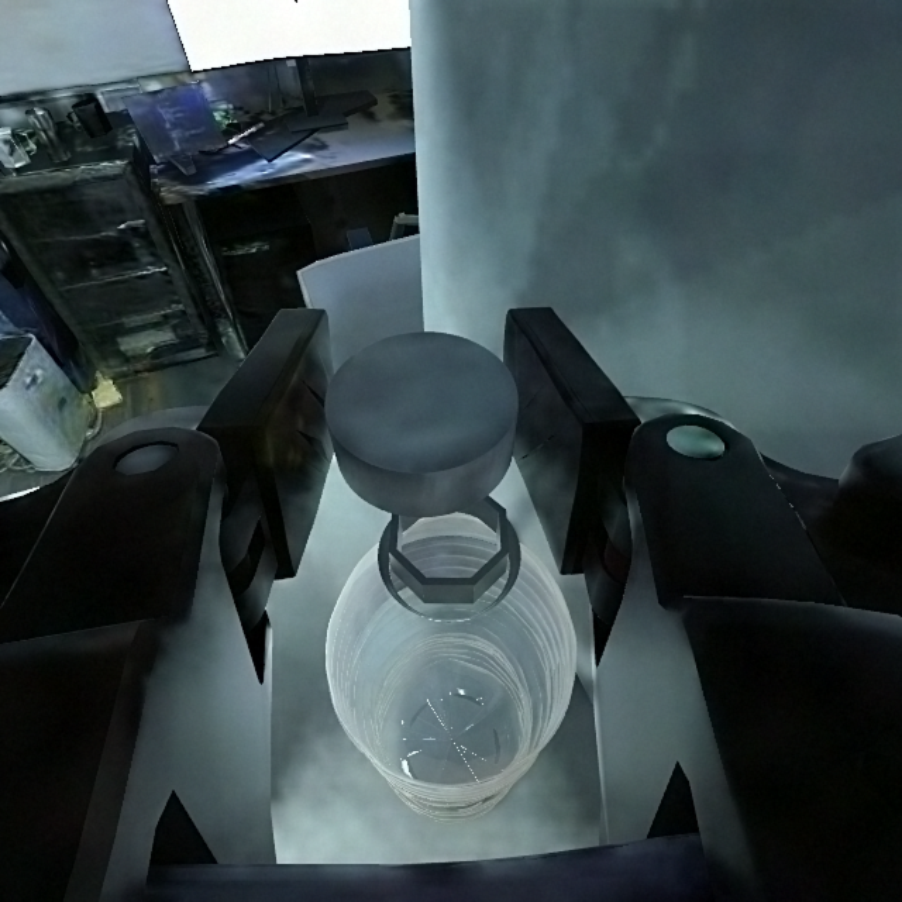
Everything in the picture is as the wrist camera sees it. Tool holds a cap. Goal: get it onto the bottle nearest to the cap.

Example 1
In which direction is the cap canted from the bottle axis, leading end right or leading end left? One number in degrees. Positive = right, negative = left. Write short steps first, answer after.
Leading end at (425, 442)
10 mm back along its center line: (421, 398)
If it were straight, that would be at (422, 398)
The difference has a component of 0.3 px left
At about 6.99 px/mm, that's 0.3 / 6.99 = 0.0 mm
Its back end leans asin(0.0 / 10) = 0° that way
Answer: 0

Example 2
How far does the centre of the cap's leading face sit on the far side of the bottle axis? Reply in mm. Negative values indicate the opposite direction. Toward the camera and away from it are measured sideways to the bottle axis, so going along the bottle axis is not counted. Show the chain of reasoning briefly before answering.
Leading end at (425, 442), bottle at (448, 530)
Gap along the axis ≈ 18.3 mm
Pushed straight on, it lands at (429, 505)
Its miss has a component of 25.8 px farther from the camera
Scale that way ≈ 4.74 px/mm
Offset = 25.8 / 4.74 = 5.4 mm
Answer: 5.4
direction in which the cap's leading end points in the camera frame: [0.01, 0.61, 0.79]
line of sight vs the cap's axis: 39°
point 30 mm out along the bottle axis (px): (447, 417)
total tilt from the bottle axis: 1°
